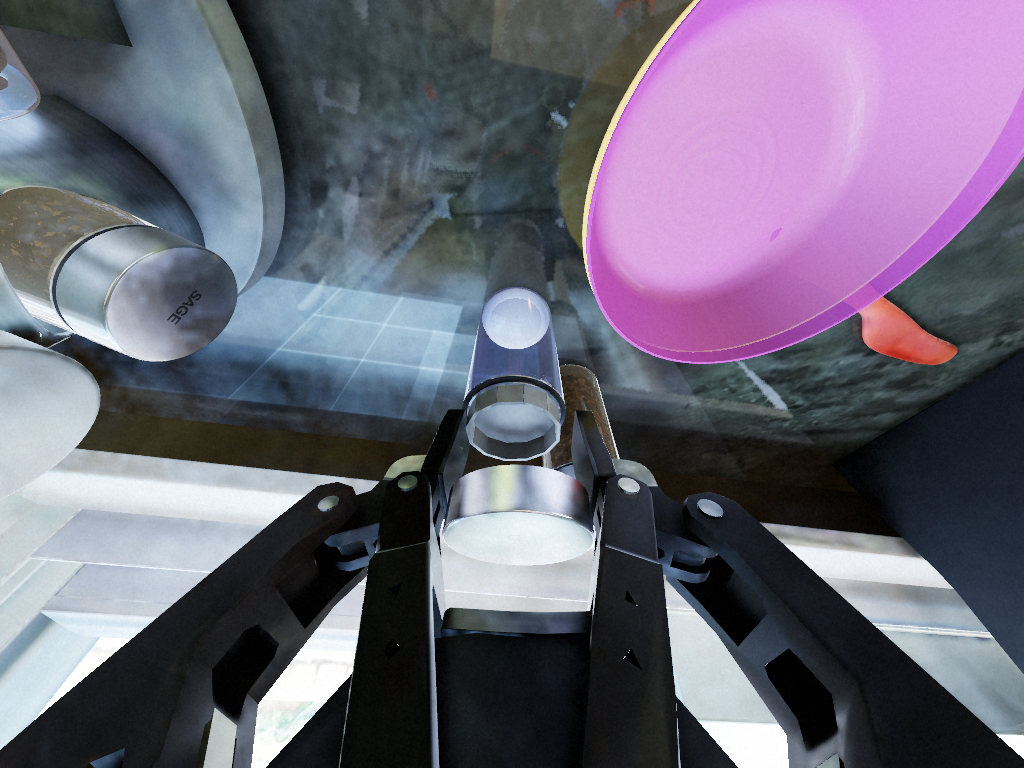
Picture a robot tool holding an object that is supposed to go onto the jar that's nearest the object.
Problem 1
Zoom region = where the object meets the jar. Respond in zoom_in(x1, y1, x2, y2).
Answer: zoom_in(390, 320, 650, 580)
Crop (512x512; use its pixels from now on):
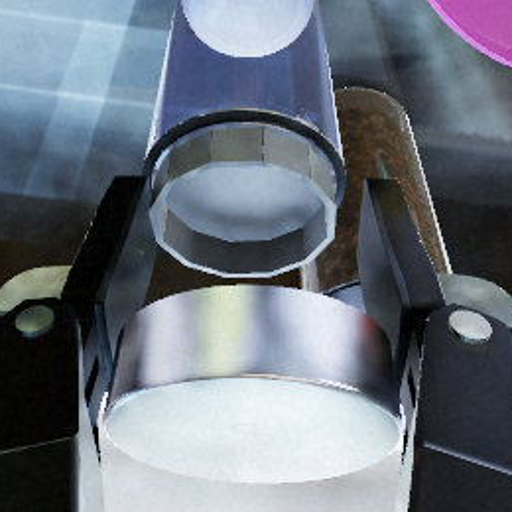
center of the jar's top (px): [242, 225]
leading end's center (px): [253, 356]
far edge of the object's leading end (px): [251, 408]
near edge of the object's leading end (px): [255, 283]
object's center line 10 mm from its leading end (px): [252, 421]
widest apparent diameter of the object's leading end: 273 px
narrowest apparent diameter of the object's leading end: 124 px
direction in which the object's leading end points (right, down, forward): [0.03, -0.69, 0.72]
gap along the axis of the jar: 28 mm
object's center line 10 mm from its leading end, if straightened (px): [252, 421]
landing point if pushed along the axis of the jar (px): [253, 216]
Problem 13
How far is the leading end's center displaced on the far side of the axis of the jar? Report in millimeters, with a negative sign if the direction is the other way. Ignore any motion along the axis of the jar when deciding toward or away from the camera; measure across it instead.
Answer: -3
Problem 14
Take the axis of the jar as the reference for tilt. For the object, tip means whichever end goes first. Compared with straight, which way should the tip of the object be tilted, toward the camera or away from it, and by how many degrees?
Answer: Away from the camera, 2°
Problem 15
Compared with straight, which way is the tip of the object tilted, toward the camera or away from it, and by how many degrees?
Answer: Toward the camera, 2°
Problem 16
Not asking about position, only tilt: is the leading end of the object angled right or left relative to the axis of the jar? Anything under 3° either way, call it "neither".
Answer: neither
